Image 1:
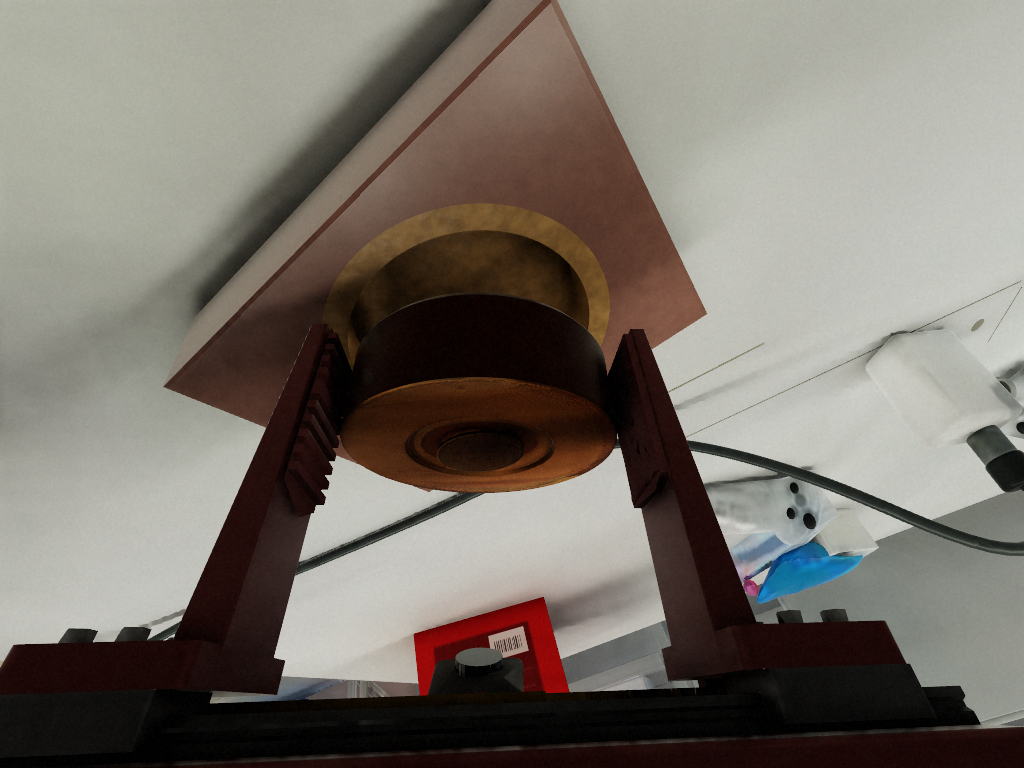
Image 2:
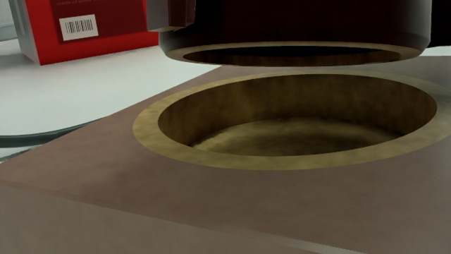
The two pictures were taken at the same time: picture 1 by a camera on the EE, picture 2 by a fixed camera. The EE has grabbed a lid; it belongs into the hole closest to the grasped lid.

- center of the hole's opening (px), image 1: x=475, y=344
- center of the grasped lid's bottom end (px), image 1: x=482, y=372
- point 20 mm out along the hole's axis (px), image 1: x=485, y=383
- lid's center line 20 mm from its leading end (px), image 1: x=481, y=426
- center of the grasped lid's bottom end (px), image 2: x=288, y=58
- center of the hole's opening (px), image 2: x=290, y=104
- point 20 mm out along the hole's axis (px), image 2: x=287, y=41
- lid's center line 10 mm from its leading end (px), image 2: x=289, y=25
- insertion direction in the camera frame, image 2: [0.10, 0.94, 0.32]
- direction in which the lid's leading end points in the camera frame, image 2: [-0.01, 1.00, 0.06]
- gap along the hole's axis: 14.9 mm
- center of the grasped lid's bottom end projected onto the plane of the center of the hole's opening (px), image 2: x=291, y=104
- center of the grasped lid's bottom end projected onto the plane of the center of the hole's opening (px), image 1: x=475, y=343
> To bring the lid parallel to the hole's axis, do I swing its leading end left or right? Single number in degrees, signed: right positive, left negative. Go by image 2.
4
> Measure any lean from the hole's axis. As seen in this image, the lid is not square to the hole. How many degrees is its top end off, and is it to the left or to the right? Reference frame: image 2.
4 degrees, to the right
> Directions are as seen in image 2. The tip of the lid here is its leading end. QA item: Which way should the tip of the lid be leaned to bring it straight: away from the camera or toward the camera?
The tip should be leaned 16° away from the camera.
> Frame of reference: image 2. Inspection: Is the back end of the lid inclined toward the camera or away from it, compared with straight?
The back end is inclined 16° away from the camera.
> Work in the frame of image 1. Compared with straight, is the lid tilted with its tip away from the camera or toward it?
It's tilted with its tip toward the camera.
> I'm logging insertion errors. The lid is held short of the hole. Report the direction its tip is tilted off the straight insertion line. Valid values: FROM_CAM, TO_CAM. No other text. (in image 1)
TO_CAM
